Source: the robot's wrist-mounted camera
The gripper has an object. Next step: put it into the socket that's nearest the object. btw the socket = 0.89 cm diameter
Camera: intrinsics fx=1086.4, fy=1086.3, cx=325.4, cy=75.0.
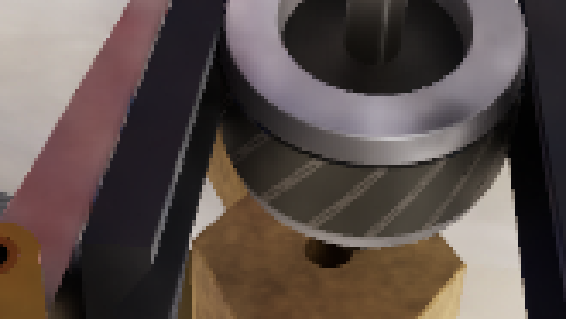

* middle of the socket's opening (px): (328, 250)
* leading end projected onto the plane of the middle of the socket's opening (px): (351, 250)
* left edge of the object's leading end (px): (330, 232)
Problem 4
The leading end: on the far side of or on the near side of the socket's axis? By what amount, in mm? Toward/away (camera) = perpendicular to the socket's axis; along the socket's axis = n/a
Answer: 0.6 mm to the far side
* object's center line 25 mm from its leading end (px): (362, 148)
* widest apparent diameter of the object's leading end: 46 px
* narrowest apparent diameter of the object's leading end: 39 px
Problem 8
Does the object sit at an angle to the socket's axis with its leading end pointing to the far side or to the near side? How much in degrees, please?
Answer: 15 degrees to the far side
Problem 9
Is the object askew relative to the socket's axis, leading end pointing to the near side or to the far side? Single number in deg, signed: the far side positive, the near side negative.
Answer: 15
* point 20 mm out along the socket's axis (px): (335, 162)
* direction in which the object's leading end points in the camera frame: [-0.04, 0.66, 0.75]
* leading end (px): (353, 234)
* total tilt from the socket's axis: 15 degrees
